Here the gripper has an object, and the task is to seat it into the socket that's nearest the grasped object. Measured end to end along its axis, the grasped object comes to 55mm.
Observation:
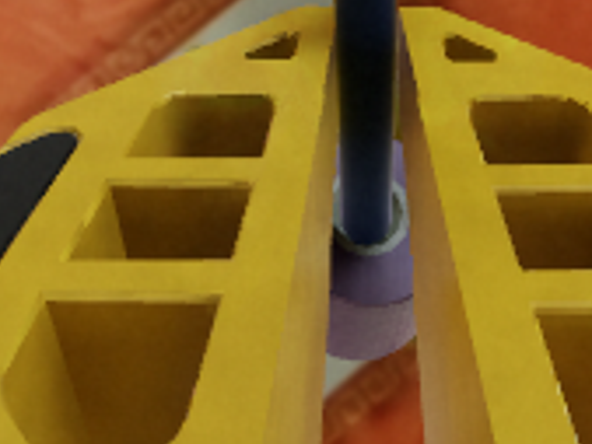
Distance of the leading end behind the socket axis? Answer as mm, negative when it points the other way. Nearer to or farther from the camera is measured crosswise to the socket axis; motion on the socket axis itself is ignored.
-2.5
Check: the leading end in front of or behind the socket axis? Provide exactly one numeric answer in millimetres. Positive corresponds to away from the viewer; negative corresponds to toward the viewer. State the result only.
-2.5
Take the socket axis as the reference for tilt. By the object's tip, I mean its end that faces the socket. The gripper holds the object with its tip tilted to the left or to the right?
The tip is tilted to the right.
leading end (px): [366, 220]
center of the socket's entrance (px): [366, 209]
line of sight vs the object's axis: 30°
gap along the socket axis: 1.6 mm
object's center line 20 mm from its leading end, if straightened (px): [387, 126]
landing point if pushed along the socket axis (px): [364, 227]
